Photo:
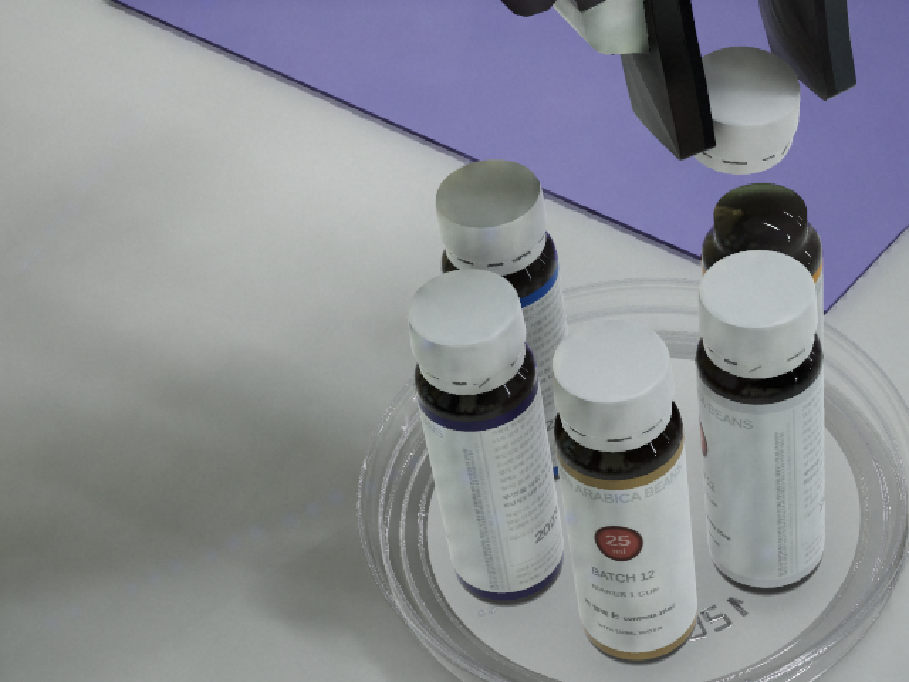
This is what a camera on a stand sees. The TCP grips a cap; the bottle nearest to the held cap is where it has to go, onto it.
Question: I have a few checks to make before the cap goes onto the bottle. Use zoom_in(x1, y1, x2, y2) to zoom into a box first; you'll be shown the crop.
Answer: zoom_in(630, 50, 880, 300)
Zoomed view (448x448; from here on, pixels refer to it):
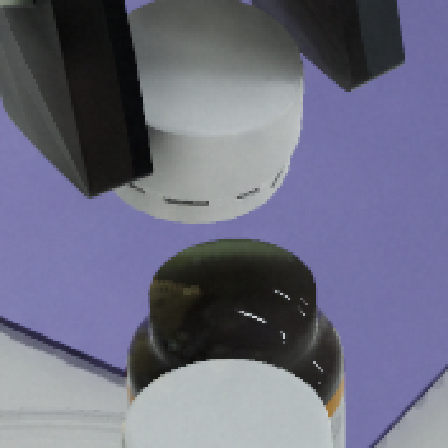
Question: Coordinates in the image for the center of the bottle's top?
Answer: [232, 292]
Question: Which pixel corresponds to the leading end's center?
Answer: [192, 153]
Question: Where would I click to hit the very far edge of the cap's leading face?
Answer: [190, 83]
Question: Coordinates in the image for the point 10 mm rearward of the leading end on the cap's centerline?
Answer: [198, 86]
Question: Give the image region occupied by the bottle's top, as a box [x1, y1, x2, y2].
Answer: [148, 238, 316, 347]
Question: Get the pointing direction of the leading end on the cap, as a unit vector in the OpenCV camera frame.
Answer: [0.04, 0.61, 0.79]
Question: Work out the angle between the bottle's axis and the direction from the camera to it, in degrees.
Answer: 49
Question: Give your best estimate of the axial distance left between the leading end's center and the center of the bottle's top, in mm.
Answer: 18
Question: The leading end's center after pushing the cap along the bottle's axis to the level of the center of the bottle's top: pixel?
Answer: [197, 282]
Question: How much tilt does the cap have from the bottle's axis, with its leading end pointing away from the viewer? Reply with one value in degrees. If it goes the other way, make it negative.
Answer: +8
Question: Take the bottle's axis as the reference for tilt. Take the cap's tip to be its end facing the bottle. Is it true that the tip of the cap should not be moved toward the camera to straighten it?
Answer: No
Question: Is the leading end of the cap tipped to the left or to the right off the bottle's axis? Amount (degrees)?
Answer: 6 degrees left
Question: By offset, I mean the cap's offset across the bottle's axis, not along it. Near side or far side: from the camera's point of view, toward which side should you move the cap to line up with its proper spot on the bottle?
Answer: Near side
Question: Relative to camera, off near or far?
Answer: Far
